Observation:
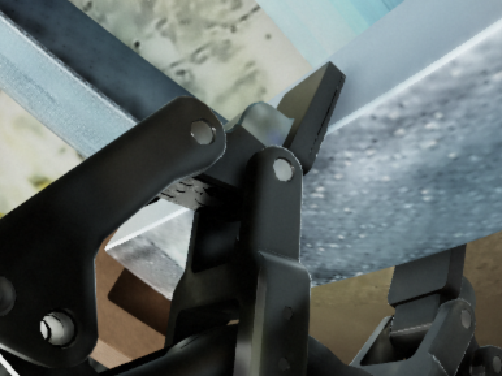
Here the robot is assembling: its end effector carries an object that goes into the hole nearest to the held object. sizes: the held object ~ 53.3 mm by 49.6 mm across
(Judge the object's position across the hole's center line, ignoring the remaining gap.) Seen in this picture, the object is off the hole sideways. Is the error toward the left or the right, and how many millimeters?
Toward the left, 11.7 mm

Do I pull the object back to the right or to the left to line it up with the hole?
right

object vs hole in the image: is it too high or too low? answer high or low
high

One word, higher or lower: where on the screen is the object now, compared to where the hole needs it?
higher

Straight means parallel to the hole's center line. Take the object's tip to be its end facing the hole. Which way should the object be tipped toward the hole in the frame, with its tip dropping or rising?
dropping

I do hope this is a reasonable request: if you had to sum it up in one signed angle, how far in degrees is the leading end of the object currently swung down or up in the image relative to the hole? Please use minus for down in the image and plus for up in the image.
+6.9°

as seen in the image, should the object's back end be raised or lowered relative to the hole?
it should be raised.

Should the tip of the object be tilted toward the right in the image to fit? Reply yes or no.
yes

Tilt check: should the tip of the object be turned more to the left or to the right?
right

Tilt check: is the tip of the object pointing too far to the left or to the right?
left
